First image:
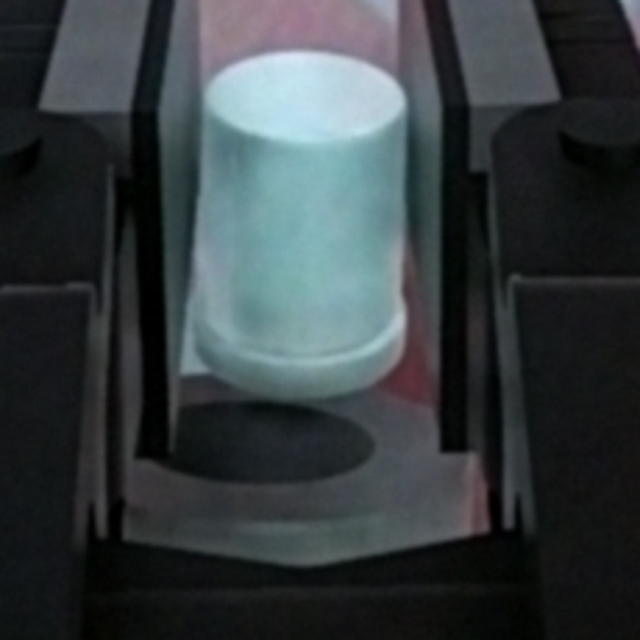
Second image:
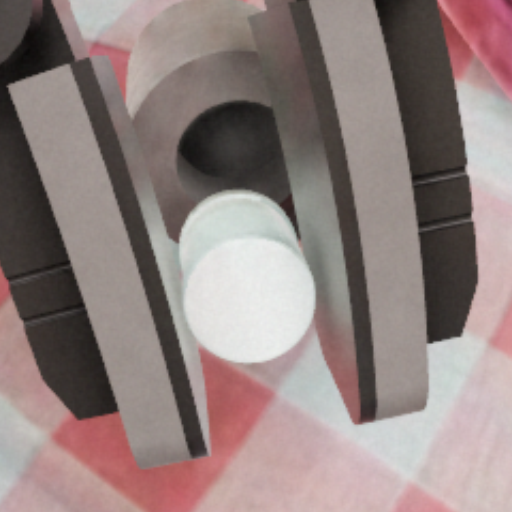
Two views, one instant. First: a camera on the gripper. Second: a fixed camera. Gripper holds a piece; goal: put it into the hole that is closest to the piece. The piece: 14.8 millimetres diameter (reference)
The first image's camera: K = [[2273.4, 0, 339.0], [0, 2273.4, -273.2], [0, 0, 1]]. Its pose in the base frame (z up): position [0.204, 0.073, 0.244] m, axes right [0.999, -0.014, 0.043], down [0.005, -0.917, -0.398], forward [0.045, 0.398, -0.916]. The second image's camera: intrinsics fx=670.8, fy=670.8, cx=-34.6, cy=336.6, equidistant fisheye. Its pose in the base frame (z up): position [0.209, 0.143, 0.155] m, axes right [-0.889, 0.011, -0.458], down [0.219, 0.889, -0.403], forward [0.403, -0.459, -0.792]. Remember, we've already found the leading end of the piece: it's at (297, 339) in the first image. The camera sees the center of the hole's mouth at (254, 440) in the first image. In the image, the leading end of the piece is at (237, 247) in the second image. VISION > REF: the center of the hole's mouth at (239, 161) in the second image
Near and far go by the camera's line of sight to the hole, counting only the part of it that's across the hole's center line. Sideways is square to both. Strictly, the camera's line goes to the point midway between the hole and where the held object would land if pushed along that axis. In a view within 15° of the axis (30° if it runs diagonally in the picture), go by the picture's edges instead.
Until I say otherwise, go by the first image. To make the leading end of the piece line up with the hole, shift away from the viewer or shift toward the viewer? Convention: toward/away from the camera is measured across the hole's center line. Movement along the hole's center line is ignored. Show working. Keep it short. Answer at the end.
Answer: The first image: leading end at (297, 339), hole at (254, 440)
The second image: leading end at (237, 247), hole at (239, 161)
Let g be the gap along the axis, d the offset away from the first image's camera, and s the offset to the right in the first image
s ≈ 2.6 mm
In the first image it looks 6.9 mm out along the axis: 0.94 g + 0.33 d = 6.9
In the second image it looks 10.1 mm out along the axis: 0.44 g + 0.9 d - 0.05 s = 10.1
Solving: g = 4.0 mm, d = 9.4 mm
Answer: toward
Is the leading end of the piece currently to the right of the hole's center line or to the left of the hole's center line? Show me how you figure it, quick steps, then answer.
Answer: Leading end at (297, 339), hole at (254, 440)
Gap along the axis ≈ 4.0 mm
Pushed straight in, it lands at (294, 395)
Its miss has a component of 38.4 px to the right
Scale that way ≈ 14.78 px/mm
Offset = 38.4 / 14.78 = 2.6 mm
Answer: right
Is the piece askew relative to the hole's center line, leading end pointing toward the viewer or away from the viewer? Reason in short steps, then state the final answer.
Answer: If it were straight, the piece would be seen about 73° from end-on
It's seen about 58° from end-on
Its tail end leans 73 - 58 = 15° toward the viewer, so its leading end points away from the viewer
Answer: away
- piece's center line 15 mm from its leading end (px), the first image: (303, 145)
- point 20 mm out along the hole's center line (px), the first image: (268, 137)
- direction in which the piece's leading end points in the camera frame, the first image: [-0.03, 0.95, 0.30]
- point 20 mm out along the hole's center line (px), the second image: (263, 249)
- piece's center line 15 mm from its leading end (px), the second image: (247, 289)
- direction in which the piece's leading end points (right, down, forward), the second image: [0.31, -0.41, 0.86]
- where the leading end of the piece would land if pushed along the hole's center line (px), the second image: (234, 230)
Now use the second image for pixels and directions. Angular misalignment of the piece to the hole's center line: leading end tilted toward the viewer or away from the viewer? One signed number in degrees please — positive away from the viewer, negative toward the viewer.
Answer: 16
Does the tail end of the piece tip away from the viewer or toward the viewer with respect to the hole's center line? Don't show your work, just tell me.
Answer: toward
